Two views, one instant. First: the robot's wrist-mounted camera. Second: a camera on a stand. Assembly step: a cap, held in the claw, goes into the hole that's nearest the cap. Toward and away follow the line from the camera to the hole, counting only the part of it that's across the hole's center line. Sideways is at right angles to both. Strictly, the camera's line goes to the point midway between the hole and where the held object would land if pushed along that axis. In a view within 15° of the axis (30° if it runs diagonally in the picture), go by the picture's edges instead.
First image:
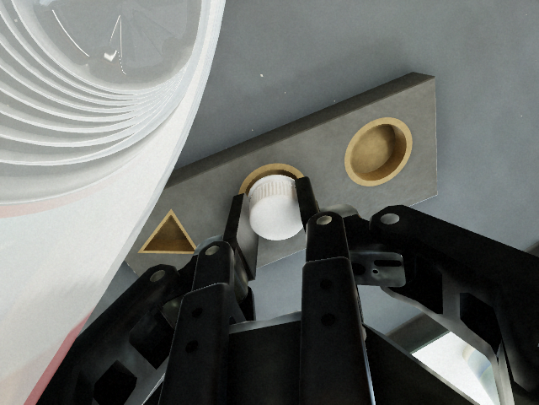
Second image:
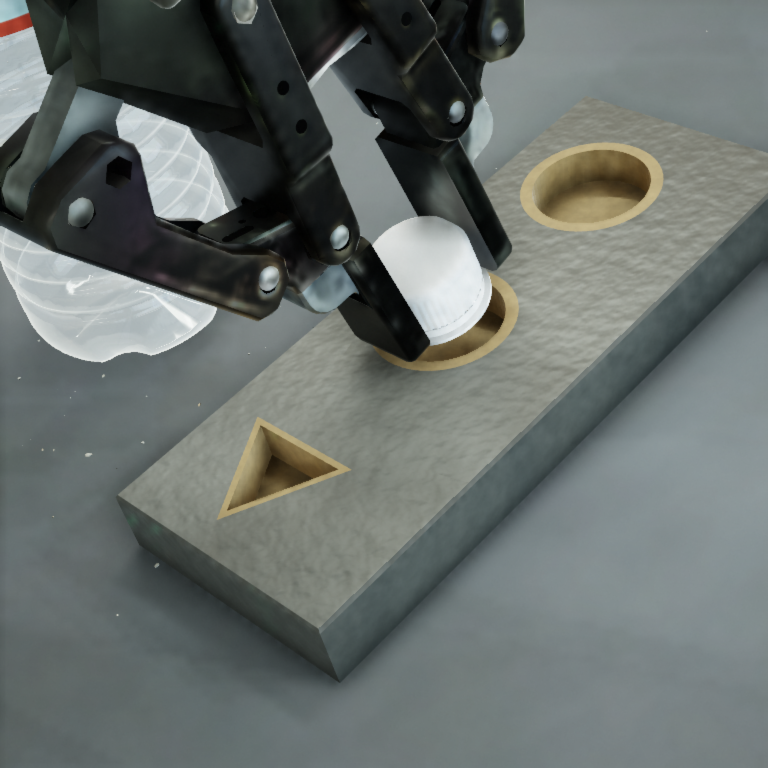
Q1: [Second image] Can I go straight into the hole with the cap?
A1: Not yet. Swing the cap's tail end 7 deg to the right and 8 deg further from the camera, pivoting on its leading end. Shift the cap 1.4 mm nearer to the camera. Then slide it straight in.
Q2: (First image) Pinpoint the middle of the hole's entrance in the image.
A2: (274, 196)
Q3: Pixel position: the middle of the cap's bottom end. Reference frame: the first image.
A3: (275, 198)
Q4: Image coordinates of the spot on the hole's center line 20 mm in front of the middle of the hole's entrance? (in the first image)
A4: (283, 218)
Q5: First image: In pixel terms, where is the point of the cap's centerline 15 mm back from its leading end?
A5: (277, 218)
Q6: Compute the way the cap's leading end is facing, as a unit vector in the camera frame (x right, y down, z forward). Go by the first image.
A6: [-0.03, -0.59, 0.81]
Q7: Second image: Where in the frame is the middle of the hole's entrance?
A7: (443, 317)
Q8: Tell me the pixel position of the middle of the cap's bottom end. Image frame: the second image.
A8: (436, 300)
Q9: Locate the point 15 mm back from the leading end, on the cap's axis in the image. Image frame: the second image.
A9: (416, 260)
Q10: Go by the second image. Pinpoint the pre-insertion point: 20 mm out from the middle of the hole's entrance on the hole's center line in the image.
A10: (426, 252)
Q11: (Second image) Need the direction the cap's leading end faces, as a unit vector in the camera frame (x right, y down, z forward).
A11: [0.32, 0.57, 0.76]
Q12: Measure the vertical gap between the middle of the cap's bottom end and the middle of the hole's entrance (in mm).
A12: 4.5 mm
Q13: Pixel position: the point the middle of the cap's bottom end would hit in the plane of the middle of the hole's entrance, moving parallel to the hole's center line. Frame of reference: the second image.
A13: (439, 314)
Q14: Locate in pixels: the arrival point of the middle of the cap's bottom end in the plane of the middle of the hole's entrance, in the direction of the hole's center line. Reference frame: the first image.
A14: (274, 194)
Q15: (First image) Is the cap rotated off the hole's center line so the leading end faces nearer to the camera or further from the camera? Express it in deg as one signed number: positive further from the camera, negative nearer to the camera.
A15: -2
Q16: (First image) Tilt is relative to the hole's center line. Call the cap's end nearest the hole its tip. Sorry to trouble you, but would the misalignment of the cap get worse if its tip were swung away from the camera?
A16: No
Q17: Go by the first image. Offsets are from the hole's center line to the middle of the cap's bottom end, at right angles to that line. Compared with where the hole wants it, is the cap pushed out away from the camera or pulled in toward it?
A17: Pulled in
